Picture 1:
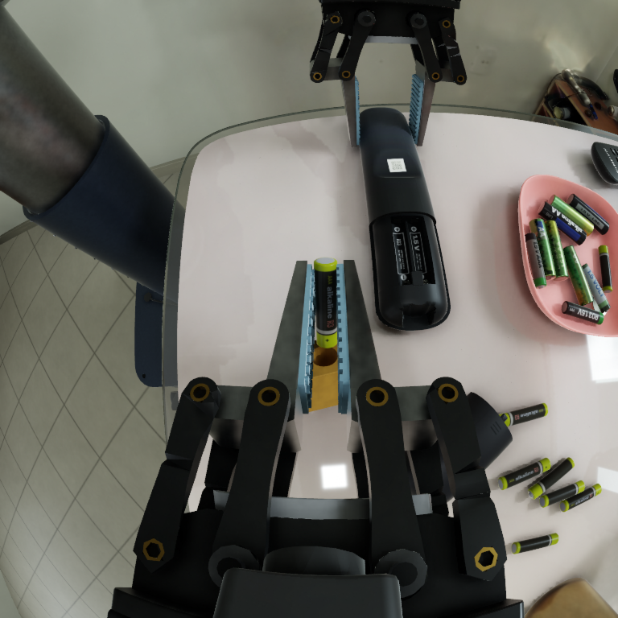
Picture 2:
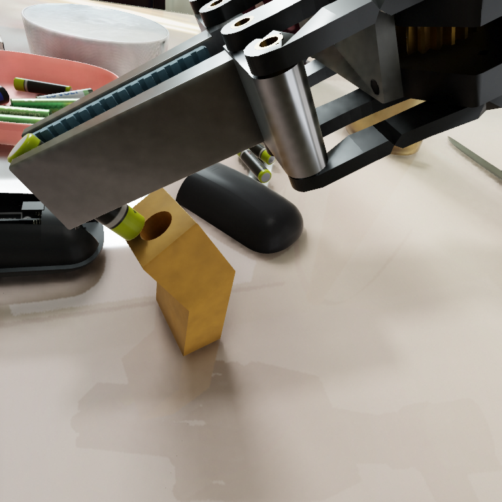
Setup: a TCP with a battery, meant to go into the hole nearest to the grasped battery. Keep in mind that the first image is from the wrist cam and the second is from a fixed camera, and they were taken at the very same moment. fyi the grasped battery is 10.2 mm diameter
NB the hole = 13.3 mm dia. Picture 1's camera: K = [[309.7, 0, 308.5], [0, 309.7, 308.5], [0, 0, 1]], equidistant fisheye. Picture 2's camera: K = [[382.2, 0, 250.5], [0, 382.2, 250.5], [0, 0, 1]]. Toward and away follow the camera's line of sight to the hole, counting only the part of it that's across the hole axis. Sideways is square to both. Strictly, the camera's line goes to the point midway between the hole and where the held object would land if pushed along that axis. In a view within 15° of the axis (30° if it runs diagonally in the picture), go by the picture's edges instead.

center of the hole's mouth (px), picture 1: (324,355)
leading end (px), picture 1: (327,344)
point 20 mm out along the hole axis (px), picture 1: (322,326)
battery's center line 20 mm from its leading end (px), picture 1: (326,309)
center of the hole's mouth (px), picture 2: (155,225)
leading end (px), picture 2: (137,230)
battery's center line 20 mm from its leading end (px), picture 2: (90,197)
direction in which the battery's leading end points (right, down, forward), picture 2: [0.57, 0.50, 0.65]
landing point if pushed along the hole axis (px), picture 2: (139,232)
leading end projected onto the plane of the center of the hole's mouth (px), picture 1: (327,345)
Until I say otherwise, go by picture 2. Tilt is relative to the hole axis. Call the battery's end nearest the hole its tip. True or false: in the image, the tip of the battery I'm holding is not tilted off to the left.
True
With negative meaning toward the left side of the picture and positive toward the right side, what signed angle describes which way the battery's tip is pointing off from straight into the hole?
+9°
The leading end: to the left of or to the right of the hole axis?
left
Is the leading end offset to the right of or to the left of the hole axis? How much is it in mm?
left, 5.7 mm
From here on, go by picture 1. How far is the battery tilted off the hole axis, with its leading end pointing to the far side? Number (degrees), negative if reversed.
-11
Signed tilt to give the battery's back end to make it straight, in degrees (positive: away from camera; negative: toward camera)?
-11°
